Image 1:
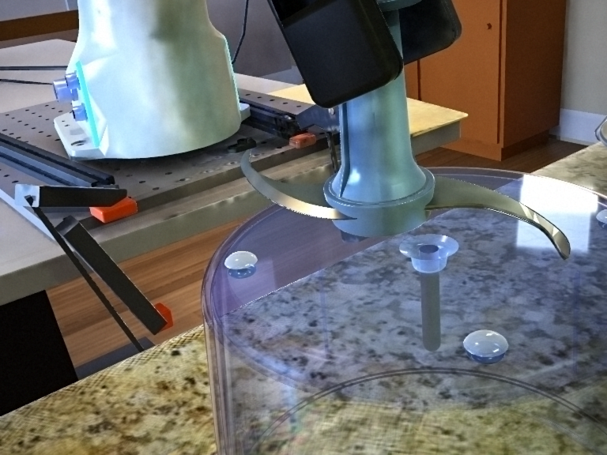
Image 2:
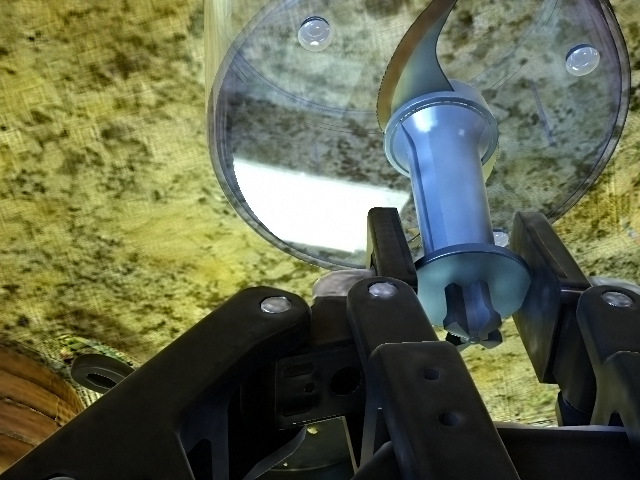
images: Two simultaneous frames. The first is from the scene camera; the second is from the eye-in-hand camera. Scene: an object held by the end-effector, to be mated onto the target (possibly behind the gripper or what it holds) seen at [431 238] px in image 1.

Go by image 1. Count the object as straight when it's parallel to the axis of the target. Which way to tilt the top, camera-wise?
Away from the camera.
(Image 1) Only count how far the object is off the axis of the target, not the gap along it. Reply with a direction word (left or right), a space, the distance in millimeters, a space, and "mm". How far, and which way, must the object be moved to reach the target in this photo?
right 12.7 mm
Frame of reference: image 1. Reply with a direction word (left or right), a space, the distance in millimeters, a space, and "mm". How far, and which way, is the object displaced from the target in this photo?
left 12.7 mm
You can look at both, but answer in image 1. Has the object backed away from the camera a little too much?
Yes
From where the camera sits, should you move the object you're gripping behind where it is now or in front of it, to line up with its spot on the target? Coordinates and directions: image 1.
In front
